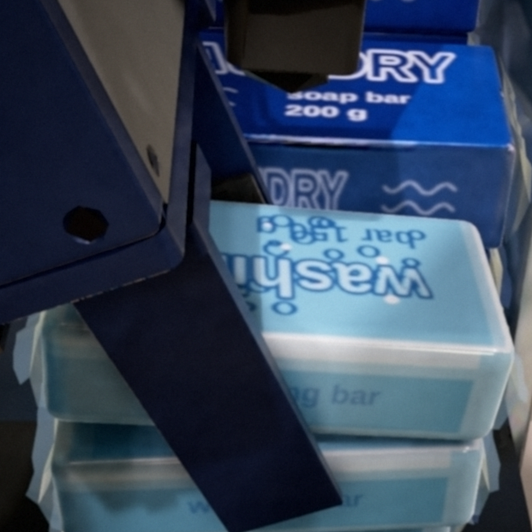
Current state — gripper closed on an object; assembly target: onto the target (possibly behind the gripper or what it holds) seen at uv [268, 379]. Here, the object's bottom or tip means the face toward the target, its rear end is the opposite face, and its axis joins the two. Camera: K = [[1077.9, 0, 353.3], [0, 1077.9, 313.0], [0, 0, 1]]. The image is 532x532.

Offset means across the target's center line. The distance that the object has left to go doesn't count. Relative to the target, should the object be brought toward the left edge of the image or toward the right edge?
It should be brought toward the left edge.
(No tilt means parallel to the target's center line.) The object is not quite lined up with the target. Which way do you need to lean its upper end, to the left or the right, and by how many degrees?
To the left, 6°
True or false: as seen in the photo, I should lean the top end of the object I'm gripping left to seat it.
True
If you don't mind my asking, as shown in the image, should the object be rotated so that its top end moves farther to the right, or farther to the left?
Its top end should move 6° farther to the left.
